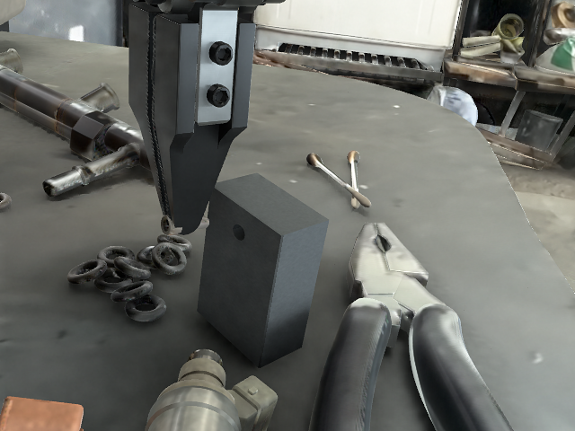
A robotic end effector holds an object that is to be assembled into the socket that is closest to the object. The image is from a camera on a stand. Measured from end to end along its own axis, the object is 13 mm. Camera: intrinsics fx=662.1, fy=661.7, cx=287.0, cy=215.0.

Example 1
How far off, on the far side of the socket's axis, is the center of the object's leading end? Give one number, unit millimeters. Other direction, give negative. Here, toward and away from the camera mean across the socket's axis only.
-7
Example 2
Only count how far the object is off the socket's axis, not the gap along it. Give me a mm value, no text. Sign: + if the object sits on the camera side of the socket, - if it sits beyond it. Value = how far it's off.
7
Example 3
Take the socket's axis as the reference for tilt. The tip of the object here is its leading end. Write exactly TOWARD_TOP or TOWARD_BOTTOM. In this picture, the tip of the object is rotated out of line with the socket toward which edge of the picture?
TOWARD_BOTTOM
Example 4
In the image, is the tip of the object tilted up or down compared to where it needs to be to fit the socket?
down
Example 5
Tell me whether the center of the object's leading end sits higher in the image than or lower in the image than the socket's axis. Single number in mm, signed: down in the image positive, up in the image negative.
-6
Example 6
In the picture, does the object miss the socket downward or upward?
It misses upward in the picture.
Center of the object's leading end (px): [206, 221]
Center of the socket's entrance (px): [238, 232]
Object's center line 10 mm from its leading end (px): [176, 224]
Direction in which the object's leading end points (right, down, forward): [0.77, -0.05, 0.63]
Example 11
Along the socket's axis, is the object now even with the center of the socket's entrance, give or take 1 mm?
No
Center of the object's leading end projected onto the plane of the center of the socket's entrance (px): [246, 210]
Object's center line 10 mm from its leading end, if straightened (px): [177, 230]
